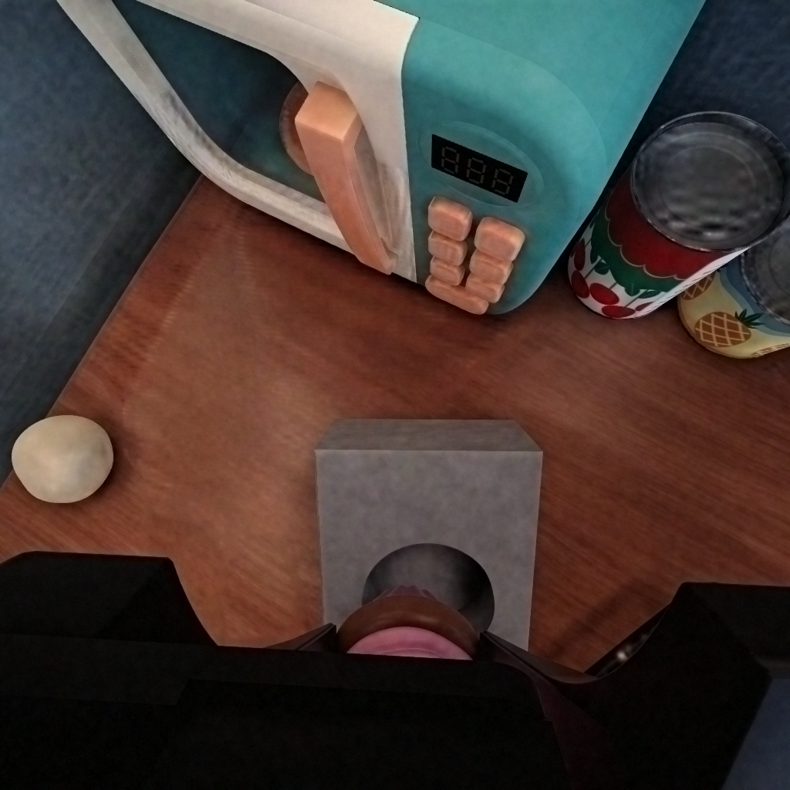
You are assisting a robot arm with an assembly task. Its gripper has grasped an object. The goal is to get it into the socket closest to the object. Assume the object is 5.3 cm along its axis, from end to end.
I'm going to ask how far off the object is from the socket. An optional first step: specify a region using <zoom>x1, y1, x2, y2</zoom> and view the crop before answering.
<zoom>220, 430, 530, 740</zoom>
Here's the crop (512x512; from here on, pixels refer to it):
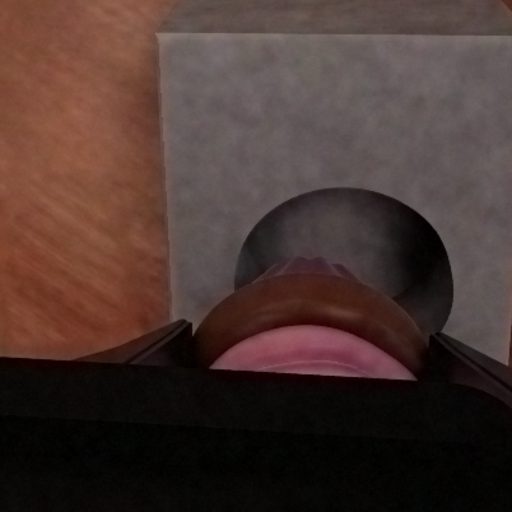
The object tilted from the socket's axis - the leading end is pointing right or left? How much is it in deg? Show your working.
Leading end at x=309, y=302
10 mm back along its center line: x=309, y=336
If it were straight, that would be at x=308, y=336
The difference has a component of 0.4 px right
At about 4.49 px/mm, that's 0.4 / 4.49 = 0.1 mm
Its tail end leans asin(0.1 / 10) = 1° that way, so its leading end points left
So: Left, 1°
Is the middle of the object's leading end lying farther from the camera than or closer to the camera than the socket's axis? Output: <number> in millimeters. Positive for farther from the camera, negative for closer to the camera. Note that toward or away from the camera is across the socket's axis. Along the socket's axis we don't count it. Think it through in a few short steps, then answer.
Leading end at x=309, y=302, socket at x=343, y=286
Gap along the axis ≈ 5.8 mm
Pushed straight in, it lands at x=309, y=285
Its miss has a component of 1.2 px closer to the camera
Scale that way ≈ 3.52 px/mm
Offset = 1.2 / 3.52 = 0.3 mm
So: -0.3
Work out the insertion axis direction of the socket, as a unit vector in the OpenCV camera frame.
[0.04, -0.21, 0.98]
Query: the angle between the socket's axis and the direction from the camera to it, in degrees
40°
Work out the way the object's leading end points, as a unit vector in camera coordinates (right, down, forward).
[0.03, -0.23, 0.97]
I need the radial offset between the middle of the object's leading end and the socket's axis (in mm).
8.4 mm
